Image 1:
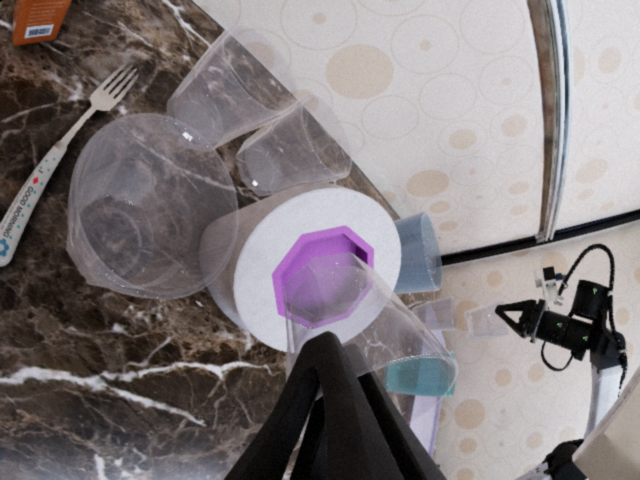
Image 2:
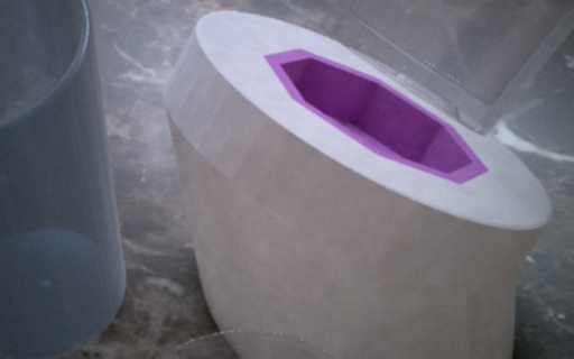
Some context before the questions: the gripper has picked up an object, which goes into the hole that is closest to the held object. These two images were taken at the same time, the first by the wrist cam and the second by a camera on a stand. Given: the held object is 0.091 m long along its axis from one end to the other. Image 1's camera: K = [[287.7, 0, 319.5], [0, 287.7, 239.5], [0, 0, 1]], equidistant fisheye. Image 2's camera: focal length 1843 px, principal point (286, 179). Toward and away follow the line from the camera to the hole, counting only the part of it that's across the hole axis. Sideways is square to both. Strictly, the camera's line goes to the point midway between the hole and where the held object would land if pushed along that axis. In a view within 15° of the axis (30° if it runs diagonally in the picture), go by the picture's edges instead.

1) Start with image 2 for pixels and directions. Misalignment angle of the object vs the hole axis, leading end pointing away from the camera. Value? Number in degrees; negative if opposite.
-12.6

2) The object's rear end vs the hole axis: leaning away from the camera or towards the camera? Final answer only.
Away

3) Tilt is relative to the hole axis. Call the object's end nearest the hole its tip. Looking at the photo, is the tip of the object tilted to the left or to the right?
To the left.

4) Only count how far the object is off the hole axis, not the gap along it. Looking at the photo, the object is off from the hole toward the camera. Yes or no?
No

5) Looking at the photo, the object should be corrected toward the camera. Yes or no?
Yes
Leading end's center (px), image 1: (330, 292)
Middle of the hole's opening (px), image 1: (327, 281)
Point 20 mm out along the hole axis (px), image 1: (340, 294)
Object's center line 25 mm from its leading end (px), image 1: (341, 317)
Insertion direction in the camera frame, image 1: [-0.40, -0.32, 0.86]
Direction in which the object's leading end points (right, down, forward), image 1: [-0.23, -0.48, 0.85]
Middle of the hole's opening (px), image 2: (377, 113)
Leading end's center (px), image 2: (401, 82)
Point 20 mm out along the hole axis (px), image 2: (406, 62)
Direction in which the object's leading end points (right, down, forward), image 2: [-0.55, 0.83, 0.10]
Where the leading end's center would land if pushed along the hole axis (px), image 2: (383, 114)
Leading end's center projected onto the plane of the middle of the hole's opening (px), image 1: (323, 284)
